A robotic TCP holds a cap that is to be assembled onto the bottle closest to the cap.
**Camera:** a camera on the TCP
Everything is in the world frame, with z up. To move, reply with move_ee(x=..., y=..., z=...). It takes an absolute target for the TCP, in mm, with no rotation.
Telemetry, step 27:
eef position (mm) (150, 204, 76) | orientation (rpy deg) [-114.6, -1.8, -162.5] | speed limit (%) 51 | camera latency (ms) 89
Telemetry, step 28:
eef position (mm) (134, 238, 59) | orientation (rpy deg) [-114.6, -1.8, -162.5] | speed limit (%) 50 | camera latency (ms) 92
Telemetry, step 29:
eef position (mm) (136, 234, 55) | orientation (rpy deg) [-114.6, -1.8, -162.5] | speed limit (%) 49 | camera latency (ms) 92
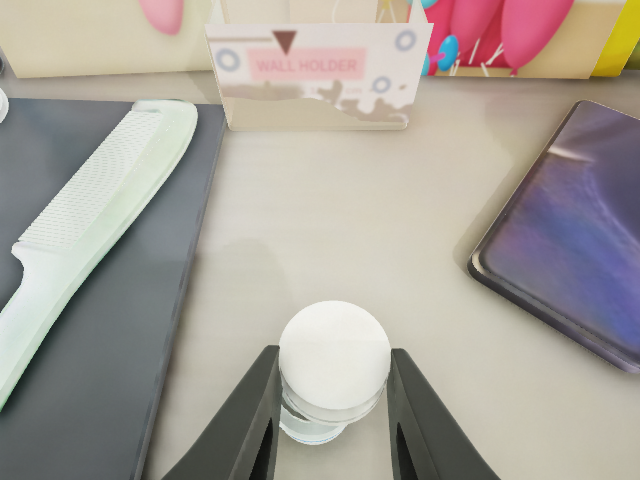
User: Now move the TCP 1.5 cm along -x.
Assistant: move_ee(x=121, y=234, z=55)
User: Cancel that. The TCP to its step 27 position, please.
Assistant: move_ee(x=150, y=204, z=76)
